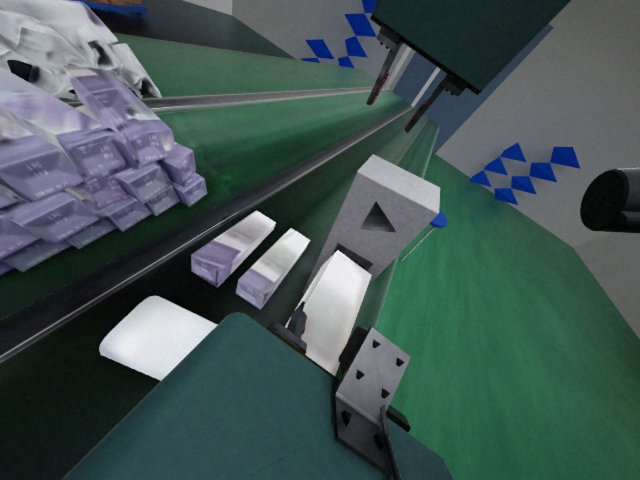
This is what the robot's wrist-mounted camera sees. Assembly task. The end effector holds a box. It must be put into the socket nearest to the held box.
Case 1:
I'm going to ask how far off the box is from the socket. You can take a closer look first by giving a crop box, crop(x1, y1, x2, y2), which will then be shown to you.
crop(240, 190, 420, 370)
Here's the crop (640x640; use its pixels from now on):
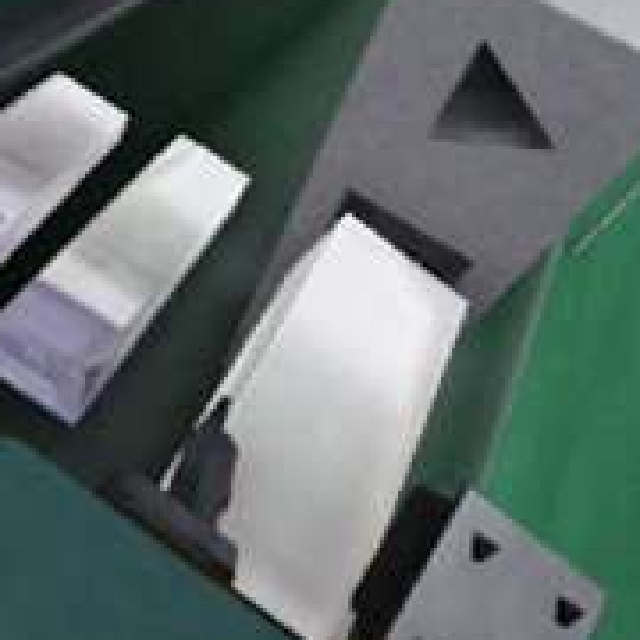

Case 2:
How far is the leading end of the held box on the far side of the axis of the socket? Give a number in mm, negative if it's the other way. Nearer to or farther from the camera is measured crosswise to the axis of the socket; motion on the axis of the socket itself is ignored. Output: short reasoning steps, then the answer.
Leading end at (374, 283), socket at (385, 260)
Gap along the axis ≈ 14.7 mm
Pushed straight in, it lands at (389, 255)
Its miss has a component of 5.9 px nearer to the camera
Scale that way ≈ 1.81 px/mm
Offset = 5.9 / 1.81 = 3.3 mm
=> -3.3

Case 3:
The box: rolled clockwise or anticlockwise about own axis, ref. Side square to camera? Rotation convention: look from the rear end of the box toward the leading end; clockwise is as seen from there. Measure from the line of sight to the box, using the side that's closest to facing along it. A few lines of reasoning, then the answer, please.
Across its leading end, its midline runs from (318, 242) to (430, 325)
Square to the camera, that would run from (311, 251) to (439, 317)
So it's rolled about 16° clockwise
=> Clockwise

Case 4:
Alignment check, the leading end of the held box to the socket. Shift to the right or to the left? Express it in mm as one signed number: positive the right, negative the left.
-0.4

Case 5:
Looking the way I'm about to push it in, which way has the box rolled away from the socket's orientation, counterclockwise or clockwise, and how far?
Clockwise, 11°.

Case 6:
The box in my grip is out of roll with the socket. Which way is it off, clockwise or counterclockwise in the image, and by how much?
Clockwise, by 11°.

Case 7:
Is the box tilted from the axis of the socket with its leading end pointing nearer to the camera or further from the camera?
Nearer
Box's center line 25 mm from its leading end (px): (346, 340)
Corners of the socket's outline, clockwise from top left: (346, 187), (475, 262), (420, 326), (308, 258)
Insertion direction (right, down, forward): [0.45, -0.59, 0.68]
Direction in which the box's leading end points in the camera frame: [0.45, -0.63, 0.63]
